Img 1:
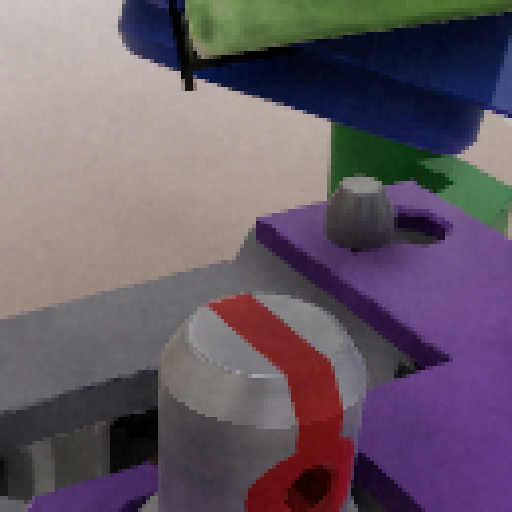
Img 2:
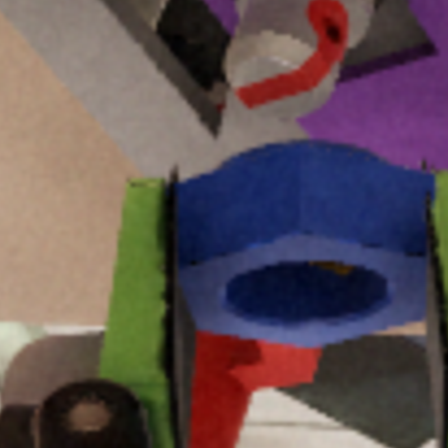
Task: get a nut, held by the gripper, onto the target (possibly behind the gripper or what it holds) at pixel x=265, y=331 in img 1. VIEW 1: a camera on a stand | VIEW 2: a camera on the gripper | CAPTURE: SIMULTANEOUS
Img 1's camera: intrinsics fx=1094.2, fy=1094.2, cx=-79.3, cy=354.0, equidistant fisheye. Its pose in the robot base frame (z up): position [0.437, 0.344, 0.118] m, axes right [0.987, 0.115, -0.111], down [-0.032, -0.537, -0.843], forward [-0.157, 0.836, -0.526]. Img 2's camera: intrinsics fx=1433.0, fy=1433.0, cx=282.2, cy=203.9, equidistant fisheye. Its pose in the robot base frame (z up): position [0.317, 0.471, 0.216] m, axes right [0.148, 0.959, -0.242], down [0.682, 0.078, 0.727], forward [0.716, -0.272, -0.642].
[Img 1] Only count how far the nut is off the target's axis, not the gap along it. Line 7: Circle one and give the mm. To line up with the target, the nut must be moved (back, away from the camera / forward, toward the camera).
Forward, toward the camera, 8 mm
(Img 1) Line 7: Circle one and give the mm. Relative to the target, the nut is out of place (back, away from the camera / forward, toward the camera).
Back, away from the camera, 8 mm
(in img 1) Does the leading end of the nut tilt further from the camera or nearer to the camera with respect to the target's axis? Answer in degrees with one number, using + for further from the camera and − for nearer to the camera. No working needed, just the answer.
-16
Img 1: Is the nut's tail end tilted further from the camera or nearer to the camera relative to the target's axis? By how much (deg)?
Further, 16 degrees
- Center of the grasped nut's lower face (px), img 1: x=292, y=98
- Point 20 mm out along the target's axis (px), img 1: x=274, y=72
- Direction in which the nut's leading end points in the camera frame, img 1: [-0.22, 0.91, 0.36]
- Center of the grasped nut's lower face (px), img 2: x=302, y=185
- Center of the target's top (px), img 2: x=273, y=89
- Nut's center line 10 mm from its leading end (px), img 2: x=305, y=254
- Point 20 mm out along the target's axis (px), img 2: x=235, y=191
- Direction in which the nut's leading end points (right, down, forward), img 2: [-0.02, -0.90, 0.44]
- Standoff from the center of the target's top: 15 mm
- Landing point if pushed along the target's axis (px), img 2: x=328, y=106
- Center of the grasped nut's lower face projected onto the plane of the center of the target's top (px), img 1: x=284, y=280
